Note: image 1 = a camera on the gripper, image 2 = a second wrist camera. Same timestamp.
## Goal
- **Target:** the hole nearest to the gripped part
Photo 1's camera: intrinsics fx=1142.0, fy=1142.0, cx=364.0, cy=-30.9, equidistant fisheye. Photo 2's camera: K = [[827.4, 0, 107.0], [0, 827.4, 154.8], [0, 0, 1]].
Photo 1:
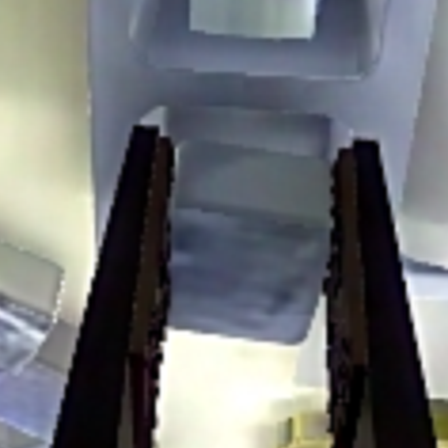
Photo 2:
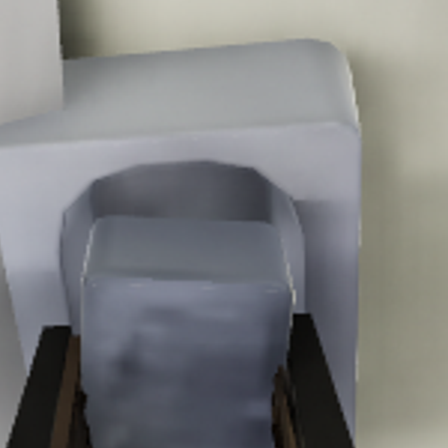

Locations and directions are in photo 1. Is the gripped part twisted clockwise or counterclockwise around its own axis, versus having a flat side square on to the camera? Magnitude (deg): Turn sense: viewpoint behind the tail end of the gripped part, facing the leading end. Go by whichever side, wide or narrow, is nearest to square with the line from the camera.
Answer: Clockwise, 8 deg

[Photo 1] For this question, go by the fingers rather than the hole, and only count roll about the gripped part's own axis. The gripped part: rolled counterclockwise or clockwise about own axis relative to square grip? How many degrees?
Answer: Clockwise, 7 deg

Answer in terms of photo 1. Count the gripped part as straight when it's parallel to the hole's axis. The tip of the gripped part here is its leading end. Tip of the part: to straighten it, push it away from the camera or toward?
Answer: Away
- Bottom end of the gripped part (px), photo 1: (245, 207)
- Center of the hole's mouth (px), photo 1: (243, 190)
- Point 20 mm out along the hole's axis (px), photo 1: (239, 272)
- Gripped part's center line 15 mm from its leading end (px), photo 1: (242, 273)
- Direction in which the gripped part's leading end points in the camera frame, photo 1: [-0.04, -0.56, 0.83]
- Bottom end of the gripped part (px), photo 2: (181, 305)
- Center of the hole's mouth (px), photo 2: (184, 286)
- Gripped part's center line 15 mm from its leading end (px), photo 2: (181, 368)
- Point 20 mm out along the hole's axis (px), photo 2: (186, 374)
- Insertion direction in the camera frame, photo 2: [0.07, -0.46, 0.89]
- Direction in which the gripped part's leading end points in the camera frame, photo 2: [0.07, -0.41, 0.91]
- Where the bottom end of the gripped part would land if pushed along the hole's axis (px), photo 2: (180, 287)
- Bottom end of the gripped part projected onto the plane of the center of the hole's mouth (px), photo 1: (246, 190)
